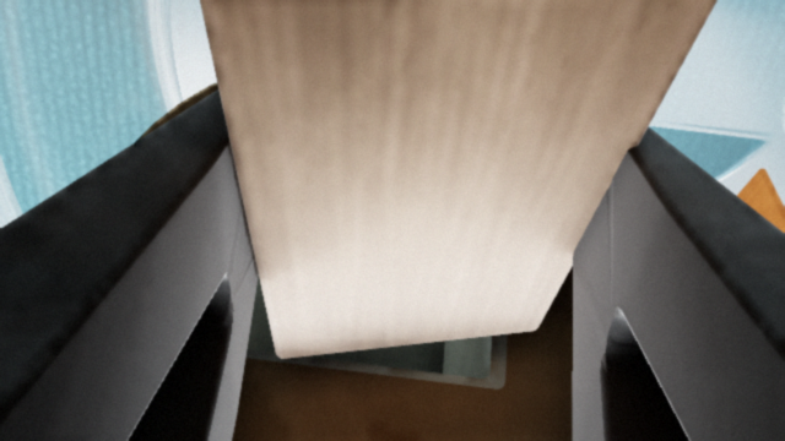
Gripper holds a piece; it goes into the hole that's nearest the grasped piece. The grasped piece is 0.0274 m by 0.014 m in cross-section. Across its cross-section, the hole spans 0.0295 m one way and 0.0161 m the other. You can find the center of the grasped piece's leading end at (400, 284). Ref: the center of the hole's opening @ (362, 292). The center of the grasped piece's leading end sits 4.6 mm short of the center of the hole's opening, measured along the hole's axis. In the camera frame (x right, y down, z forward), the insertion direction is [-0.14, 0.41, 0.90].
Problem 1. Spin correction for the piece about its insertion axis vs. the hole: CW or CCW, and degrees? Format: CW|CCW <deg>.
CW 12

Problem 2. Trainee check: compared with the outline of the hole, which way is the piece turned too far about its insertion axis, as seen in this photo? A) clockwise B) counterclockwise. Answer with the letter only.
B

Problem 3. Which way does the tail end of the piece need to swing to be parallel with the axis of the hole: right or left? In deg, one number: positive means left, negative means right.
-6

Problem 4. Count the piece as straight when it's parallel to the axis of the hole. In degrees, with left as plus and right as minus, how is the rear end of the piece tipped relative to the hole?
+6°

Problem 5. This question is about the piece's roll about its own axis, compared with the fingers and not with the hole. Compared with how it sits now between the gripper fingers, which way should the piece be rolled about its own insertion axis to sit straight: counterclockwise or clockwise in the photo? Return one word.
clockwise

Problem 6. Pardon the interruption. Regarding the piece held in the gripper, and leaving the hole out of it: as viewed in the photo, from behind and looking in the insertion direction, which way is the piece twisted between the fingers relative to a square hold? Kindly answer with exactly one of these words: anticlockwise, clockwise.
anticlockwise

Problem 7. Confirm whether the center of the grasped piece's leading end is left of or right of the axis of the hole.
Right

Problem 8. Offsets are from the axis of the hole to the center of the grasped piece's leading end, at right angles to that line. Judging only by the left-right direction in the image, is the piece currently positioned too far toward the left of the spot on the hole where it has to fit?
No
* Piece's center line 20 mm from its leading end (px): (412, 197)
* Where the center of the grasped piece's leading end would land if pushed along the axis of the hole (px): (394, 298)
